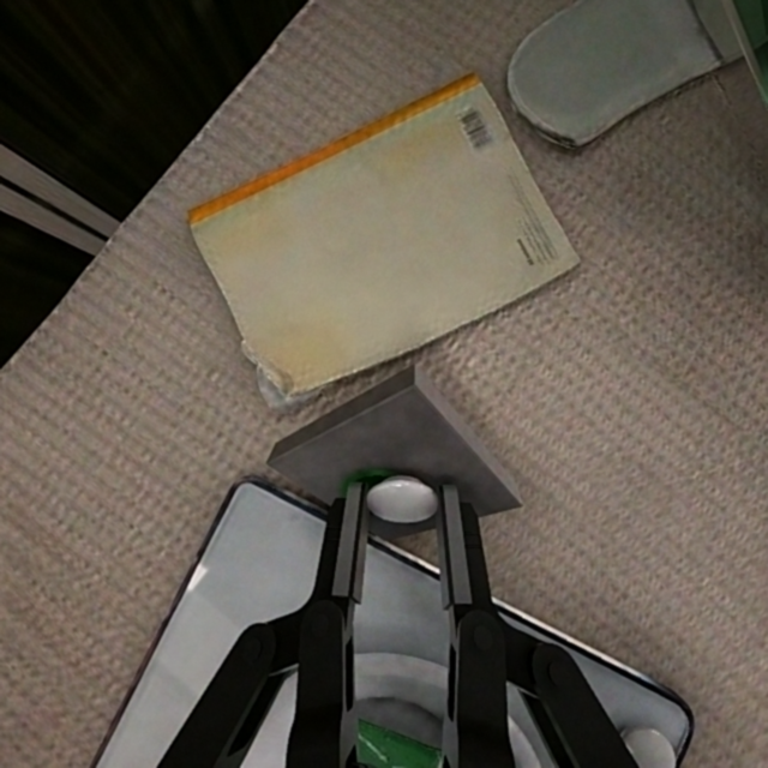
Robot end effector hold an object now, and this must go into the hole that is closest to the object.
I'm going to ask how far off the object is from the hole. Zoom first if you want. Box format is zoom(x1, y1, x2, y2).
zoom(290, 360, 500, 570)
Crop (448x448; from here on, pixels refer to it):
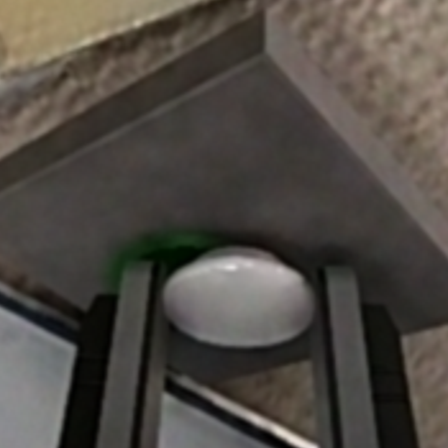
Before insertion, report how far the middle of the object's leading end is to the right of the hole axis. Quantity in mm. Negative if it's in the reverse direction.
8.5
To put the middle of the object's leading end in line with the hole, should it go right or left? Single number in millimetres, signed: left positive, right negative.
8.5
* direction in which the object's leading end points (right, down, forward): [0.06, -0.63, 0.78]
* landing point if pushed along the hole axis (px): (239, 262)
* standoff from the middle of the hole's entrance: 2.9 mm
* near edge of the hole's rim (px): (198, 247)
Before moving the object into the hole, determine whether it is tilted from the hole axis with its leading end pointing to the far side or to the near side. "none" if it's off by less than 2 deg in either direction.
none
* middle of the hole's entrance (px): (196, 288)
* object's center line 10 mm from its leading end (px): (238, 324)
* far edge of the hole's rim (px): (195, 324)
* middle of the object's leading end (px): (238, 275)
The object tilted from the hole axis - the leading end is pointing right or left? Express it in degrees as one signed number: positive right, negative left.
-2
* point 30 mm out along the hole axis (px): (180, 445)
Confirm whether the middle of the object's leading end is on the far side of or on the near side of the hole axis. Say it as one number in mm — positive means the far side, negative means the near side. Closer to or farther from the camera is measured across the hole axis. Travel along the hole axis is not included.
-11.5
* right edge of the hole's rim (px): (268, 295)
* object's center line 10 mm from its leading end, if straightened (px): (236, 323)
